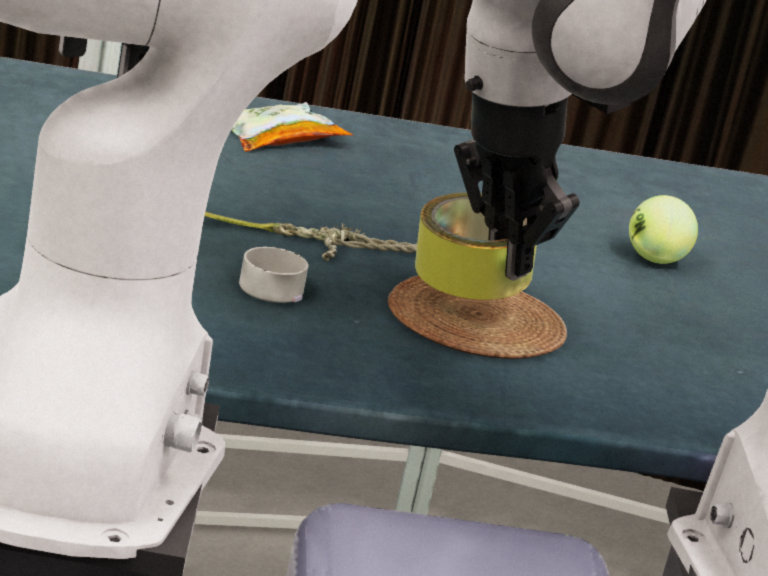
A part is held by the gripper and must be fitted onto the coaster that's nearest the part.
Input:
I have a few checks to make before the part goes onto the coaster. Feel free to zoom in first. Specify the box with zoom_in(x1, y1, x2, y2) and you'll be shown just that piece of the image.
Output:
zoom_in(280, 70, 670, 460)
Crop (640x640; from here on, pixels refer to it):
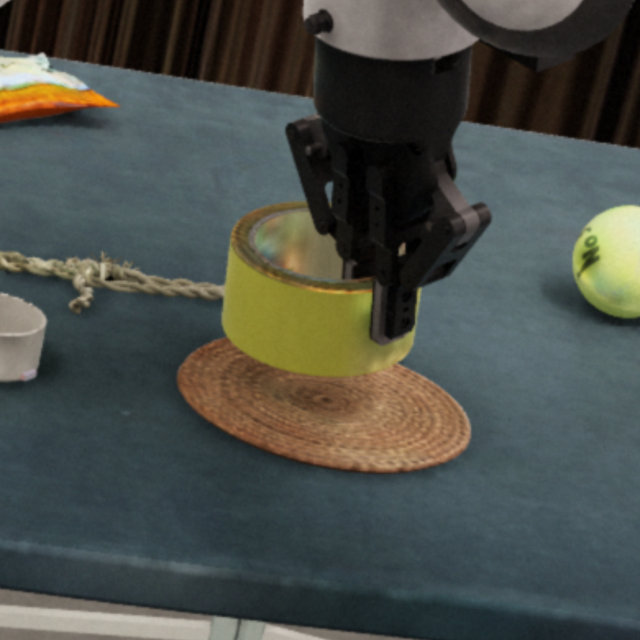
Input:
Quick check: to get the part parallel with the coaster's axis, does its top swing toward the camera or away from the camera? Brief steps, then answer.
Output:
If it were straight, the part would be seen about 68° from end-on
It's seen about 61° from end-on
Its top leans 68 - 61 = 7° toward the camera, so its lower end points away from the camera
=> Away
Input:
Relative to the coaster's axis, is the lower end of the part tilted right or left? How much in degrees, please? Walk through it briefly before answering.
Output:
Lower end at (317, 329)
50 mm back along its center line: (328, 244)
If it were straight, that would be at (337, 241)
The difference has a component of 8.6 px left
At about 1.95 px/mm, that's 8.6 / 1.95 = 4.4 mm
Its top leans asin(4.4 / 50) = 5° that way, so its lower end points right
=> Right, 5 degrees
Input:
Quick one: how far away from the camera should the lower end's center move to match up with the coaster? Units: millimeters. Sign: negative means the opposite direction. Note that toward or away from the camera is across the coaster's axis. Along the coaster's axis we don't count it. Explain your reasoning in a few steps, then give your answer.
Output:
Lower end at (317, 329), coaster at (324, 397)
Gap along the axis ≈ 29.6 mm
Pushed straight on, it lands at (305, 380)
Its miss has a component of 12.4 px away from the camera
Scale that way ≈ 0.75 px/mm
Offset = 12.4 / 0.75 = 16.5 mm
=> -16.5
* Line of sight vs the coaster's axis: 67 degrees
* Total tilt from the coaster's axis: 8 degrees
